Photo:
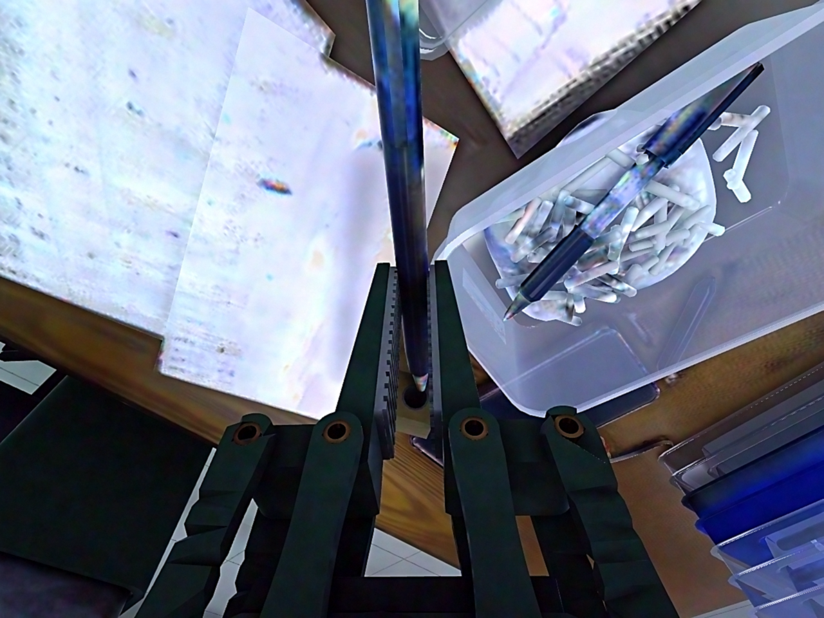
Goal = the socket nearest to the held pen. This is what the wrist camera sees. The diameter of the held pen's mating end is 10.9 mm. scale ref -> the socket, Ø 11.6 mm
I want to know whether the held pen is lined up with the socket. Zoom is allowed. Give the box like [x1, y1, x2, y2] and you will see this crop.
[360, 320, 460, 420]
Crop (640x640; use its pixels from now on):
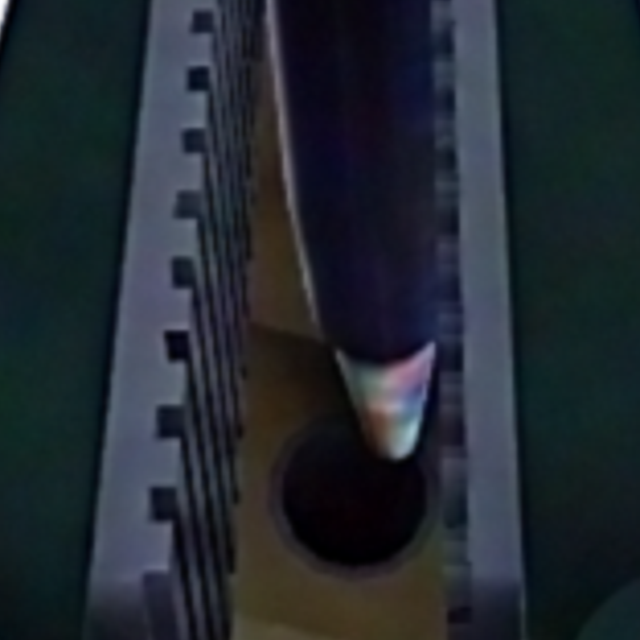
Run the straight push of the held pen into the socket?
Not yet. Swing the held pen's rear end 11 degrees right and 14 degrees closer to the camera, pivoting on its leading end. Move the held pen 2.2 mm left and 3.6 mm closer to the camera. Then push it straight in.
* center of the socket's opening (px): (354, 493)
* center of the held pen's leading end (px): (393, 452)
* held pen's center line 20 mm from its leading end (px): (380, 292)
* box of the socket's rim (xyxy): [282, 423, 425, 566]
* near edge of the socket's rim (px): (336, 564)
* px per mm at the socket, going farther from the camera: 12.4
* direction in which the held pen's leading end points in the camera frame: [0.06, 0.72, 0.69]
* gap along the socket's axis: 1.4 mm
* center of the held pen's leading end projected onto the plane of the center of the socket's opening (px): (391, 458)
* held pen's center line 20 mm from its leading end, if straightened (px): (417, 362)
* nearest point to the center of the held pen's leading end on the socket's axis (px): (355, 488)
